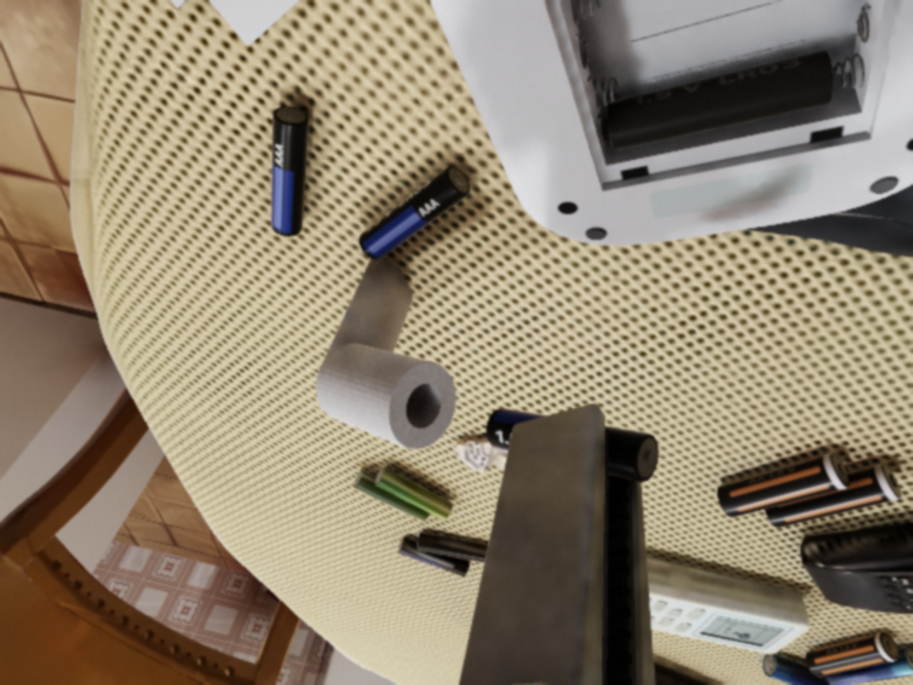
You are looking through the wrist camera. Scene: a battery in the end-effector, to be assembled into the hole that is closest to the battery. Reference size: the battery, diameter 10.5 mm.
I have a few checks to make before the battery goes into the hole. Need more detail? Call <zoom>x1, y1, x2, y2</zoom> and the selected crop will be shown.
<zoom>370, 330, 520, 480</zoom>
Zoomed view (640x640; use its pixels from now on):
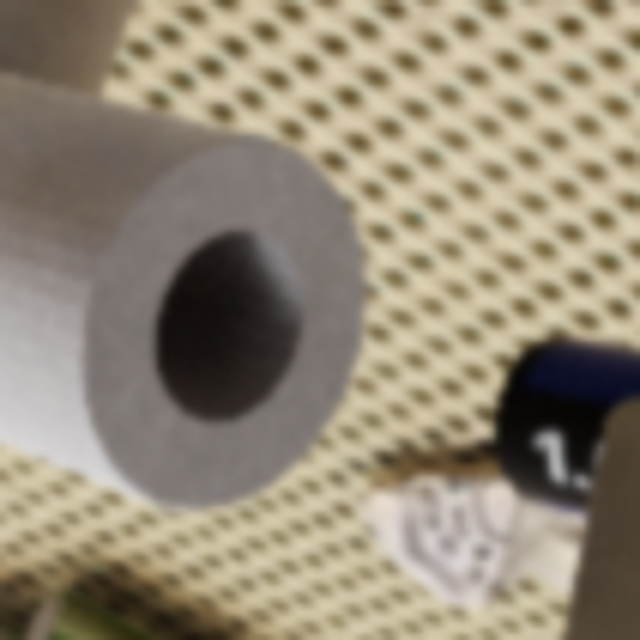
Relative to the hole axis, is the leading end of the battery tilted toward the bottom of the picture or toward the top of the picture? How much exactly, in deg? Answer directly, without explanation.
5 deg down
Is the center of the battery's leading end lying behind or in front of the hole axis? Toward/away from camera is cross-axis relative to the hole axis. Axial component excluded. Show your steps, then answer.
Leading end at [544, 417], hole at [230, 326]
Gap along the axis ≈ 20.4 mm
Pushed straight in, it lands at [324, 346]
Its miss has a component of 95.8 px away from the viewer
Scale that way ≈ 10.87 px/mm
Offset = 95.8 / 10.87 = 8.8 mm
Final answer: Behind
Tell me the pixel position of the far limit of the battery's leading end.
[596, 435]
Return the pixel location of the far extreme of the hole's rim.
[297, 348]
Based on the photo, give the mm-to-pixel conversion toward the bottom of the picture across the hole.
15.5
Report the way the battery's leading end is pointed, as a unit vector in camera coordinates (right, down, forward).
[-0.70, -0.06, 0.71]
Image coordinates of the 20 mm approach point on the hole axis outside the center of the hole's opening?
[444, 396]
